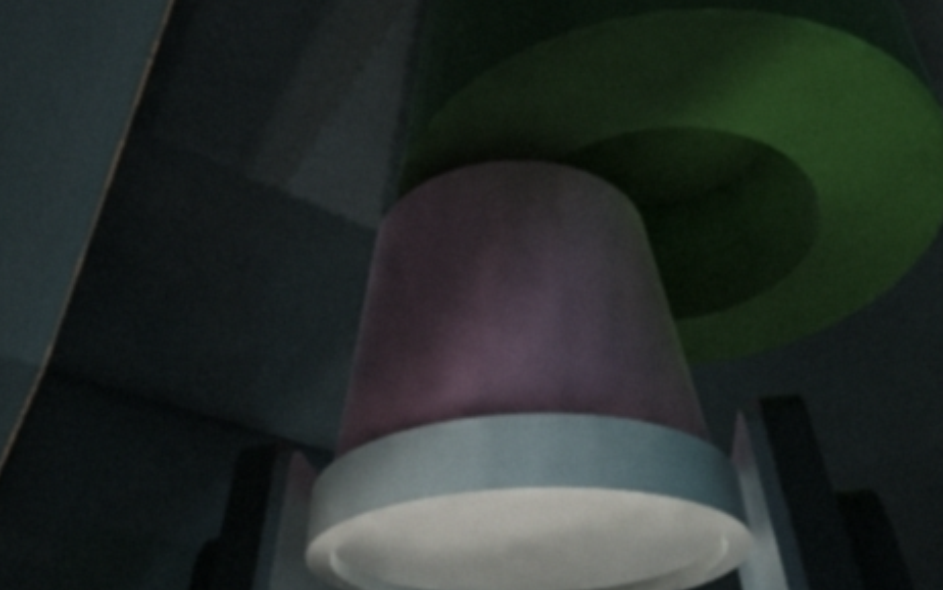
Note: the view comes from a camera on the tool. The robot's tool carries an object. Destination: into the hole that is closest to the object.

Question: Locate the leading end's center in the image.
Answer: (509, 253)
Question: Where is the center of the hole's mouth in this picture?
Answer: (657, 239)
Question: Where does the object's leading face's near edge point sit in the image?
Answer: (496, 160)
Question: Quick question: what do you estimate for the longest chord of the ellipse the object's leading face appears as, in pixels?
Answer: 270
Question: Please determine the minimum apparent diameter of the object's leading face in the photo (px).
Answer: 164
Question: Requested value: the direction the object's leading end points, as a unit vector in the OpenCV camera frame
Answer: [-0.02, -0.82, 0.57]
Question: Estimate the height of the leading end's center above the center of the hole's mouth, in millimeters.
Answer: 4.2
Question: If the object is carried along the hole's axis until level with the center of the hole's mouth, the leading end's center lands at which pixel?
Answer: (510, 234)
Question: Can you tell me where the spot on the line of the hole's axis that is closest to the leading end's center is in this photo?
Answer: (659, 259)
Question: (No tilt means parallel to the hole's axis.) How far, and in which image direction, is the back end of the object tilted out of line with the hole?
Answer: 5° to the right
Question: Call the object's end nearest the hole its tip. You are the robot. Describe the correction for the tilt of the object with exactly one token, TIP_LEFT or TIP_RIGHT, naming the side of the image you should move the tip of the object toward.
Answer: TIP_RIGHT
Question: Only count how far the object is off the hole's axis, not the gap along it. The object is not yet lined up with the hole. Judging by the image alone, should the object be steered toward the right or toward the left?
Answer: Toward the right
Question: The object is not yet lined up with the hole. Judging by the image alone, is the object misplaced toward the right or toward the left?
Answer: Toward the left
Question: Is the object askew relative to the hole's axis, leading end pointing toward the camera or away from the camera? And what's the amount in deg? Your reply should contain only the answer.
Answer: 1 degree toward
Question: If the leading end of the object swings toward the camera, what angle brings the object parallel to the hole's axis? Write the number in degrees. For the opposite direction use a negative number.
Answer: -1
